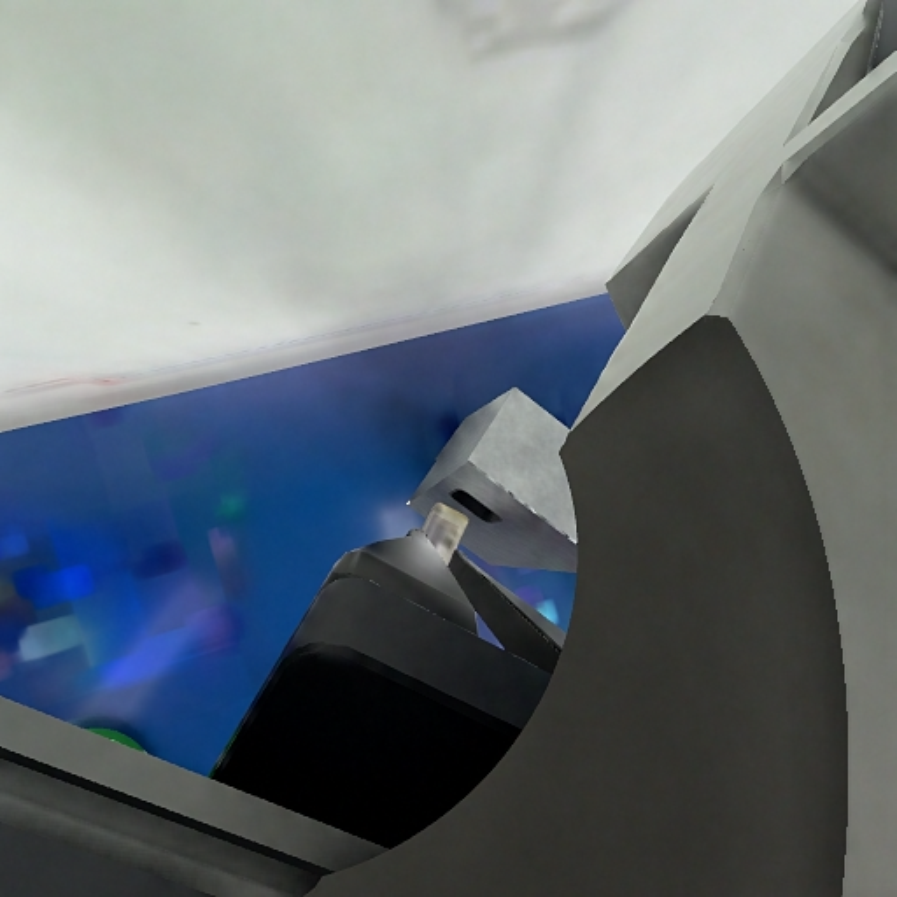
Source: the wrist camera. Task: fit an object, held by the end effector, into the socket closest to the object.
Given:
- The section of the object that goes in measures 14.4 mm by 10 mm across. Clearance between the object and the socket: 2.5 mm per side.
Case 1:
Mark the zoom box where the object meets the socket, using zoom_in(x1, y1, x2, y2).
zoom_in(360, 410, 540, 590)
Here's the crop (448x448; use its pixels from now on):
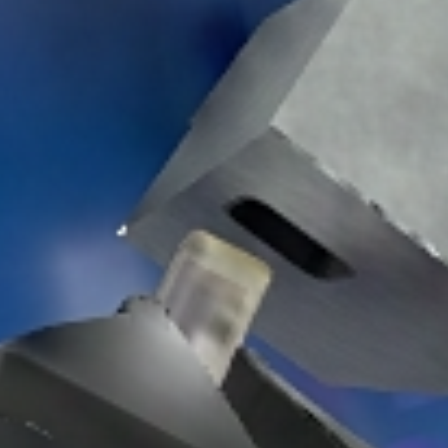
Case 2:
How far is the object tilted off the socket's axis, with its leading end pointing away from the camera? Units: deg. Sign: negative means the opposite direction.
-1
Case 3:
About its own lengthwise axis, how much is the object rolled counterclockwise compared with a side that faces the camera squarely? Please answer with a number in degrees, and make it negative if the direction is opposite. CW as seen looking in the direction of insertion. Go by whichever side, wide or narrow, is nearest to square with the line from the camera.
-7
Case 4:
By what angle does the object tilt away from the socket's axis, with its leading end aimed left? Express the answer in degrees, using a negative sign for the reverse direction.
+7
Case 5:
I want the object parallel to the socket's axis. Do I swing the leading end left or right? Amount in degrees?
7° right
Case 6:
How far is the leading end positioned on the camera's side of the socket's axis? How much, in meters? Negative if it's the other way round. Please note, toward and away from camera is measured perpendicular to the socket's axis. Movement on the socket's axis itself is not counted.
+0.001
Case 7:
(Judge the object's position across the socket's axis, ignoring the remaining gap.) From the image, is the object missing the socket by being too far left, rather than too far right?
Yes
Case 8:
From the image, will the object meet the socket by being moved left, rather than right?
No
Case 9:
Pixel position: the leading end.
[229, 249]
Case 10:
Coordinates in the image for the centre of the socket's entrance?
[286, 240]
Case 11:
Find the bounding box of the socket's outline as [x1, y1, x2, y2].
[222, 195, 357, 280]
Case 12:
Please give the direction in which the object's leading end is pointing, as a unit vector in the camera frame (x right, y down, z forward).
[0.42, -0.81, 0.42]
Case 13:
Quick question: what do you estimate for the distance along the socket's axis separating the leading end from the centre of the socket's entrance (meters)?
0.006
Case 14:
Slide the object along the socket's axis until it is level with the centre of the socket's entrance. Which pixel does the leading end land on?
[251, 215]
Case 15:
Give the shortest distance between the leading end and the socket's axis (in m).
0.007
